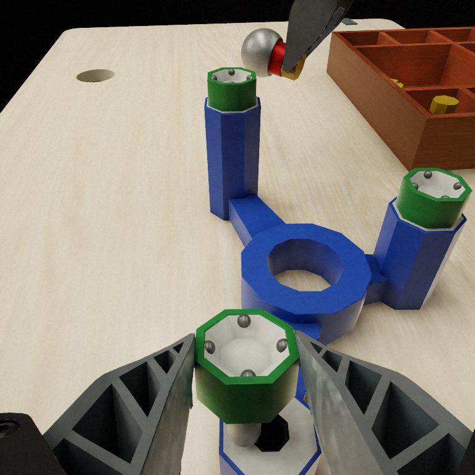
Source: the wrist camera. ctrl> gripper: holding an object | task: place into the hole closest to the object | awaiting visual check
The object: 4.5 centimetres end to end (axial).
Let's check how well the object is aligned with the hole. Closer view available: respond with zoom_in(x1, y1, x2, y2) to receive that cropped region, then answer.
zoom_in(160, 315, 320, 475)
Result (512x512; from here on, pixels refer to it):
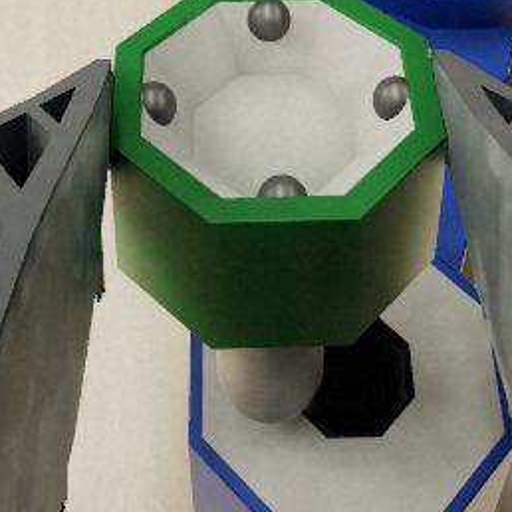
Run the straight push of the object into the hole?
Not yet. Swing the object's upper end 10.2° toward the camera, pivoting on its lower end. Move the object 8.7 mm right and 3.5 mm away from the camera. Then push it straight in.
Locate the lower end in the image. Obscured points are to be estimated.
(269, 383)
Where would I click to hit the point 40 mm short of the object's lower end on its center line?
(274, 125)
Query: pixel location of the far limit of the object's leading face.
(273, 340)
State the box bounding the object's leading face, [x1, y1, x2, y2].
[221, 340, 317, 429]
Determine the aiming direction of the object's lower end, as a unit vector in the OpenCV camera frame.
[0.00, 0.86, 0.51]
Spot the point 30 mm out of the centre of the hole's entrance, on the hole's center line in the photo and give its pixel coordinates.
(364, 237)
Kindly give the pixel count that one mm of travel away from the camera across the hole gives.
9.0
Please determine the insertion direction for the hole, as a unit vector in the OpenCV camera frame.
[0.00, 0.75, 0.66]
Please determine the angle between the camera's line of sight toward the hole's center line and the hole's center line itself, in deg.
23.5°
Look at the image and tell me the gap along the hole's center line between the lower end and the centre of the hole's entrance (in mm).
3.0 mm
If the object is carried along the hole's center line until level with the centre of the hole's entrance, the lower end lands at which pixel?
(269, 395)
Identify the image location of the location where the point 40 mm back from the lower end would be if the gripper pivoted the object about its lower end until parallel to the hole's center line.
(273, 190)
